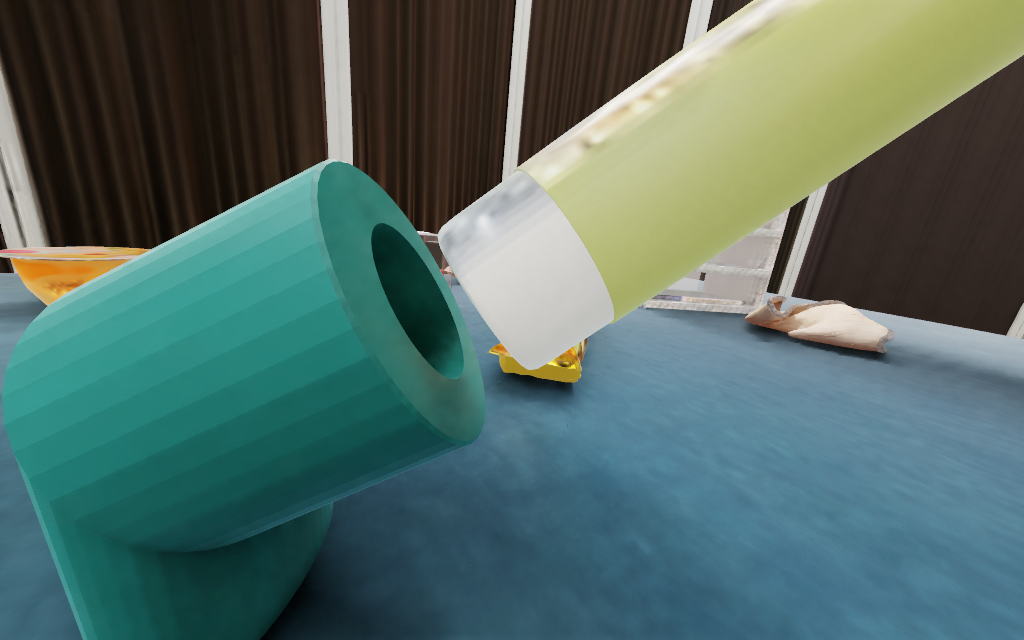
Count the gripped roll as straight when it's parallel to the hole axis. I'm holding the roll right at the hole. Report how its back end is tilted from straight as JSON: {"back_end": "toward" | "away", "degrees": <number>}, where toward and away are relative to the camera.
{"back_end": "away", "degrees": 2}

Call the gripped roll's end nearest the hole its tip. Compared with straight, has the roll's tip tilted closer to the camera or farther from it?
Closer to the camera.

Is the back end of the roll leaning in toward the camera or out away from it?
away

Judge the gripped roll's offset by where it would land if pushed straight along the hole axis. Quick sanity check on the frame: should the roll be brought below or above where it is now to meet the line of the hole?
Above

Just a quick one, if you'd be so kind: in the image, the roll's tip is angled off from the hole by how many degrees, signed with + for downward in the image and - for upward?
+9°

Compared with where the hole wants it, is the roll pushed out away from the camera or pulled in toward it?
Pulled in

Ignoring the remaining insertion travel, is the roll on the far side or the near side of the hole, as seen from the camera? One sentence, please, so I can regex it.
It is on the near side.

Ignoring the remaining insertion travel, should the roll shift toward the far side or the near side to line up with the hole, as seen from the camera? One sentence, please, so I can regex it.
It should shift toward the far side.
